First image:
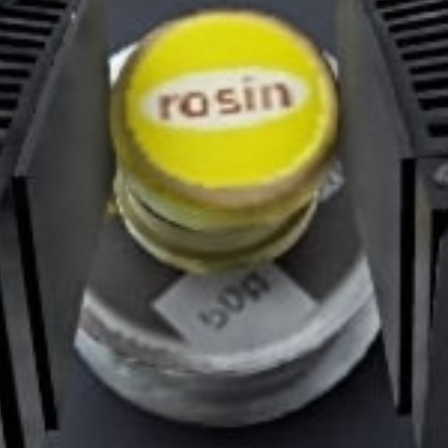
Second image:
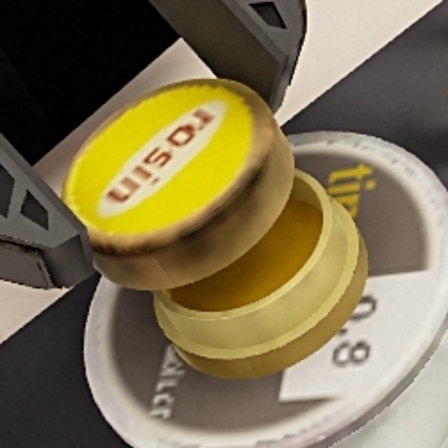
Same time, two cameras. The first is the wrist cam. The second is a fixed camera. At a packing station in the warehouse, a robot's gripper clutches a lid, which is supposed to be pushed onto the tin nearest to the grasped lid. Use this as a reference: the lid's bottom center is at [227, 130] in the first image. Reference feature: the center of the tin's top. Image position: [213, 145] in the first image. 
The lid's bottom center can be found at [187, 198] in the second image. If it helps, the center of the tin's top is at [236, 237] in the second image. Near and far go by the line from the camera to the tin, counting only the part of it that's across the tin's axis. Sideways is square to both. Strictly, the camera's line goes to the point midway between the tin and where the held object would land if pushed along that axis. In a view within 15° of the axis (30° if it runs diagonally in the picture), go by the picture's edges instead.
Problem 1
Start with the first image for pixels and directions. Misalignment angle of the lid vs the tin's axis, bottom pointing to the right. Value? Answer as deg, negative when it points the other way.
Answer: -1

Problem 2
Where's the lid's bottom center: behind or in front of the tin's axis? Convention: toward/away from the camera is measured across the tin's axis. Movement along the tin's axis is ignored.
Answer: in front

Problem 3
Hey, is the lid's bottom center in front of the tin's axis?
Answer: yes
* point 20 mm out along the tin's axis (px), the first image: [202, 69]
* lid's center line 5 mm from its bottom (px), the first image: [225, 111]
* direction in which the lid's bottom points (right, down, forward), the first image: [0.00, 0.44, 0.90]
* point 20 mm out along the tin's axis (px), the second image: [176, 134]
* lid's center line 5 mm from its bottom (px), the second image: [171, 172]
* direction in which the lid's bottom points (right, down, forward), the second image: [0.40, 0.67, 0.62]
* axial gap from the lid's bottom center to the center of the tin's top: 8.7 mm
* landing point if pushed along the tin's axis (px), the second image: [213, 240]
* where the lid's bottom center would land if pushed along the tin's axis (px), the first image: [230, 160]
